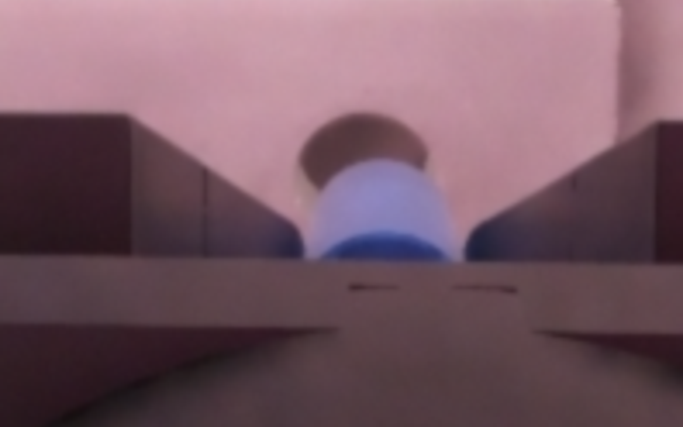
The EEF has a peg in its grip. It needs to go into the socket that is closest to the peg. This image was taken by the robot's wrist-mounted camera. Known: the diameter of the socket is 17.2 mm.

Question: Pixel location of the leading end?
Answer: (381, 229)

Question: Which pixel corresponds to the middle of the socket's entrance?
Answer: (364, 180)

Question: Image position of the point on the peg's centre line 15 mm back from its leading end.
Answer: (382, 253)

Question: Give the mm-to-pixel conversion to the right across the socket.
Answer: 8.2

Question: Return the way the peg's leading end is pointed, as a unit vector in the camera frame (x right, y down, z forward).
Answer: [0.04, -0.03, 1.00]

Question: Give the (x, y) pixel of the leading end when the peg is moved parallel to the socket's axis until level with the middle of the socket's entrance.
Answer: (378, 168)

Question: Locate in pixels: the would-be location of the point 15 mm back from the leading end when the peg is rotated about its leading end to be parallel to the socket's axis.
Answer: (384, 283)

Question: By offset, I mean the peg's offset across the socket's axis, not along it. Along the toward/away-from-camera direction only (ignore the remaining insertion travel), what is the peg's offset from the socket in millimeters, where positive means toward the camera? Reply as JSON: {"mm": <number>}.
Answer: {"mm": 1.5}

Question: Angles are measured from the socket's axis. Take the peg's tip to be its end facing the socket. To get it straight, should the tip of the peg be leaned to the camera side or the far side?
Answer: Lean it 12° to the camera side.

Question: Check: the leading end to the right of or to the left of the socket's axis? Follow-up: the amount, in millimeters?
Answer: right, 1.8 mm

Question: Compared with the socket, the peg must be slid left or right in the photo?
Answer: Left

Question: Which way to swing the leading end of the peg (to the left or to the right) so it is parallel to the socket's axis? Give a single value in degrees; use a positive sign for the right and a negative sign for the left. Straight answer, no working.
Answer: 0

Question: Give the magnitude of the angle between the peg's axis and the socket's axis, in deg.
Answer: 12°
